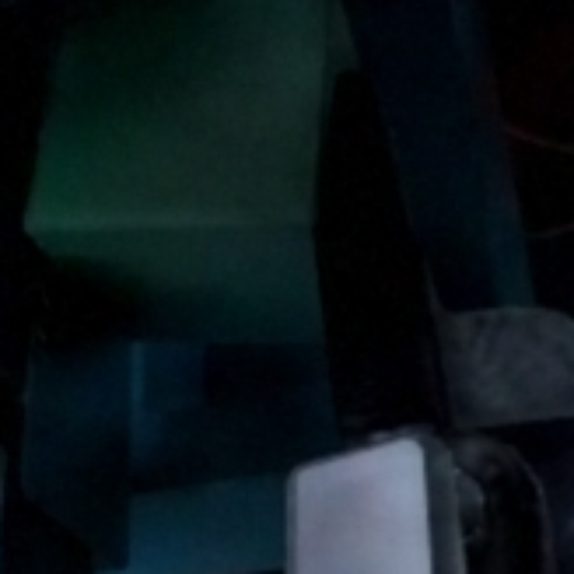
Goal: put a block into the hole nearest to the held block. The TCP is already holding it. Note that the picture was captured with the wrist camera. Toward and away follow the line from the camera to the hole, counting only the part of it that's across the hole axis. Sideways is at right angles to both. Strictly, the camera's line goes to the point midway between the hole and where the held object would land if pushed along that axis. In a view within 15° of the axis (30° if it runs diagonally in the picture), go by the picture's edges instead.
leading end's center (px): (250, 231)
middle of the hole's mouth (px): (270, 266)
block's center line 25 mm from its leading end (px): (178, 96)
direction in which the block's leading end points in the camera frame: [0.32, 0.50, 0.80]
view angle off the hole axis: 38.7°
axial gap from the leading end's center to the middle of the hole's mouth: 0.0045 m
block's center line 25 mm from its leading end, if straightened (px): (143, 82)
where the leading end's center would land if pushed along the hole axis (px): (267, 253)
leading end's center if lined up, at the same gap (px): (254, 243)
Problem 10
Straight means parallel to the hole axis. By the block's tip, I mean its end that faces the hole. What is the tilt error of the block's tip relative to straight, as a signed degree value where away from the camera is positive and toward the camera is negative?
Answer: +8.9°
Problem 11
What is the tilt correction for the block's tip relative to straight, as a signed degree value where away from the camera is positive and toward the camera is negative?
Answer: -8.9°
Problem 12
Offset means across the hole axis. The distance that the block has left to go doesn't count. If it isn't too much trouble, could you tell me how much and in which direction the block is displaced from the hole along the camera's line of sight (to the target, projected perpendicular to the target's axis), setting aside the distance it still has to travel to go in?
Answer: 1.6 mm away from the camera
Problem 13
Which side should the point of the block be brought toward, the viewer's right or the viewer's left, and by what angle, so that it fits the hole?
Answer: The viewer's right, 4.1°
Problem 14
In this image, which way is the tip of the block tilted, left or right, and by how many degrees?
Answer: Left, 4.1 degrees
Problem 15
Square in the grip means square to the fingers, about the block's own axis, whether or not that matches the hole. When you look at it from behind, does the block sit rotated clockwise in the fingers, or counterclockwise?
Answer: clockwise
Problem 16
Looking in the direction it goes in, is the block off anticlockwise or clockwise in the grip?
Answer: clockwise
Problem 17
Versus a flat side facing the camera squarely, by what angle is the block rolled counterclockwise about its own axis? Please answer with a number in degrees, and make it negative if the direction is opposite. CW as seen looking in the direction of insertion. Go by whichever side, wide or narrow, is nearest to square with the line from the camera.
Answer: -30.1
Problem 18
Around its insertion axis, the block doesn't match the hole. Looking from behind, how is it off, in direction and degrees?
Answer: Clockwise by 8.3°
